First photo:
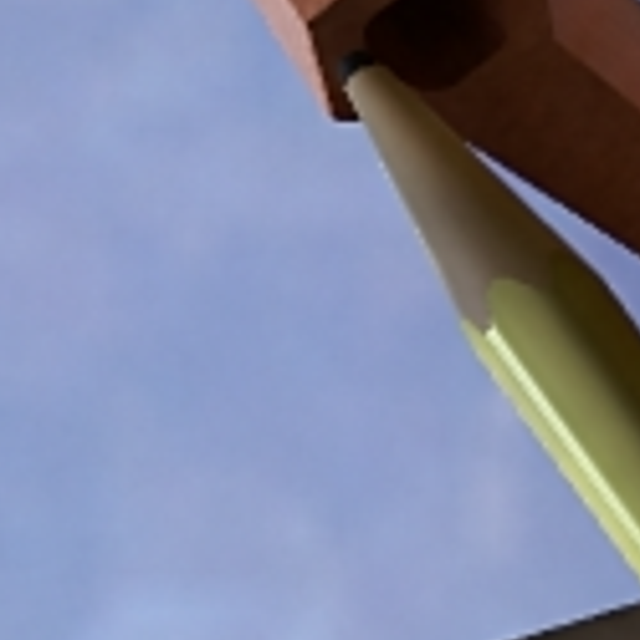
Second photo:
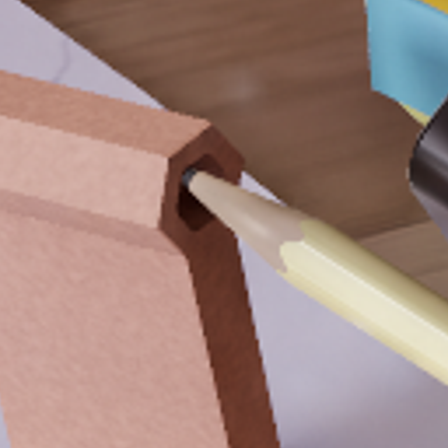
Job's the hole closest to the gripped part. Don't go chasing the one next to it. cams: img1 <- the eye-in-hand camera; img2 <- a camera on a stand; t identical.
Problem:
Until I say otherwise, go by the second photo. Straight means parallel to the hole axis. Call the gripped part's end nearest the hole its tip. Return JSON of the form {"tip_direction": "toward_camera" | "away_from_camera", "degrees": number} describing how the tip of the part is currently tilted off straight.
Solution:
{"tip_direction": "toward_camera", "degrees": 9.7}
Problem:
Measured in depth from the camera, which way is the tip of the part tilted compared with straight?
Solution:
Toward the camera
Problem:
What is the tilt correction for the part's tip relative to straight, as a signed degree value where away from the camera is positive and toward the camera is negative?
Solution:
+9.7°
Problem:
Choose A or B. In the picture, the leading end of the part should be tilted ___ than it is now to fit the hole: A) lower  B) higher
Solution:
A
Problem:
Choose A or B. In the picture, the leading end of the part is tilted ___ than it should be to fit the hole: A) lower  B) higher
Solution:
B
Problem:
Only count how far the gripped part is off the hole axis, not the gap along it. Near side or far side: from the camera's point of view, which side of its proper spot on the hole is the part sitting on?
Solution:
Near side
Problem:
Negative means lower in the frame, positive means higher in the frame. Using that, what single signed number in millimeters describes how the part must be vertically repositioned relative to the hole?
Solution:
-1.5 mm
